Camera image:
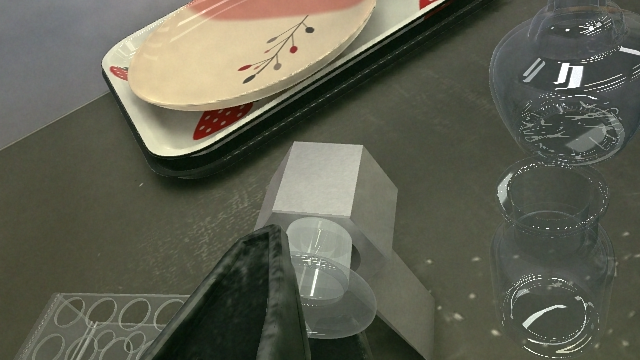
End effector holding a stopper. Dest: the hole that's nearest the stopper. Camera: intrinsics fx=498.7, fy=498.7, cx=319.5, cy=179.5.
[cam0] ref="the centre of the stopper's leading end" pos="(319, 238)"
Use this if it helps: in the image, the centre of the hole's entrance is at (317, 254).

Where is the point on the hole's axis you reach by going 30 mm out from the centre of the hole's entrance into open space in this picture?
(297, 344)

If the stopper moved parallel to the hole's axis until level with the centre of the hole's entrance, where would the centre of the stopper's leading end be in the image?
(319, 236)

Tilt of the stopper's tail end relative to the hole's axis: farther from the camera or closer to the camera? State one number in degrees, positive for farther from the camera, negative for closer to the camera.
-0.8

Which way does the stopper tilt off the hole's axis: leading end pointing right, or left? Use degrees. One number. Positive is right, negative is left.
0.9

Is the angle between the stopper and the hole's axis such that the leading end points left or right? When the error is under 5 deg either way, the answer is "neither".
neither

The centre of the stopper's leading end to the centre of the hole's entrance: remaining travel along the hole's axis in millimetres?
1 mm

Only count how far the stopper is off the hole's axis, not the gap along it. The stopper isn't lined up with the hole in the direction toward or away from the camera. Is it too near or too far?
Too near

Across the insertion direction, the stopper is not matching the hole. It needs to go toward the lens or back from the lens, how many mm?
Back from the lens, 10 mm.

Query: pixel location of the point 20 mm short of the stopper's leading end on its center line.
(305, 296)

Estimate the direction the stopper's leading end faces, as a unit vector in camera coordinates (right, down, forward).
[0.19, -0.71, 0.68]
